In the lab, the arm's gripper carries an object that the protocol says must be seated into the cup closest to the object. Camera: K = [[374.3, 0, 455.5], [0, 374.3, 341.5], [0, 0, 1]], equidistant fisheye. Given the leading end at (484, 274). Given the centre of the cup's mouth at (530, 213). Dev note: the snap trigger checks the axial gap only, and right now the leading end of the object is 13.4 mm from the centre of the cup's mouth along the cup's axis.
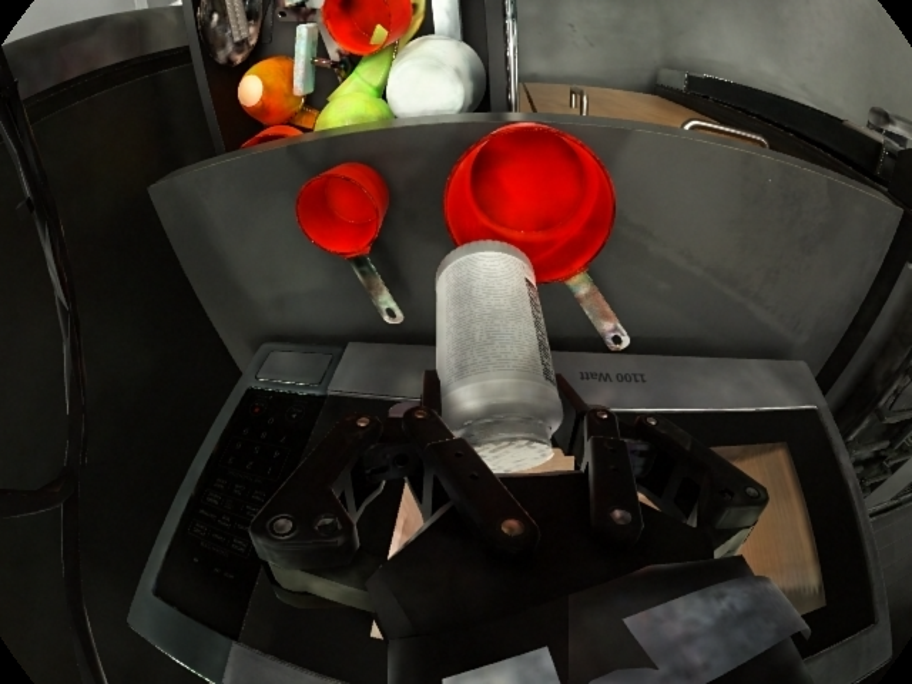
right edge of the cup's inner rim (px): (613, 220)
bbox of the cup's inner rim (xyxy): [447, 130, 612, 282]
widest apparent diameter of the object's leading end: 92 px
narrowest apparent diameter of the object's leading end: 66 px
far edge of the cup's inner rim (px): (525, 282)
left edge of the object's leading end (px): (438, 277)
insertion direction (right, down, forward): [0.13, -0.69, 0.71]
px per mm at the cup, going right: 1.9
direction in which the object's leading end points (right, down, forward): [-0.03, -0.81, 0.59]
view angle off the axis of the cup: 24 deg
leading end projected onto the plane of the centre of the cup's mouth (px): (486, 261)
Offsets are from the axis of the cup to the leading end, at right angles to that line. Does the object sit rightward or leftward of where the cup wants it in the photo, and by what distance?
Leftward, 23 mm
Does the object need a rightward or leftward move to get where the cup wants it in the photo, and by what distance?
Rightward, 23 mm
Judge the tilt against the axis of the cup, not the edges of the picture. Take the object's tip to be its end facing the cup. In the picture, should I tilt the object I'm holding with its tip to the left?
No
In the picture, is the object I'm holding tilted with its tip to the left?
Yes
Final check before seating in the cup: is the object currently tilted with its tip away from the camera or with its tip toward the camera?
It is tilted with its tip 10° toward the camera.
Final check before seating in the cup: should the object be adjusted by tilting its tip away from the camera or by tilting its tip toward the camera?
It should be adjusted by tilting its tip 10° away from the camera.
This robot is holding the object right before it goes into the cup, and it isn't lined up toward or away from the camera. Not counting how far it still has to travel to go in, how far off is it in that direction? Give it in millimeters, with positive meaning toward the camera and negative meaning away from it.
-32 mm
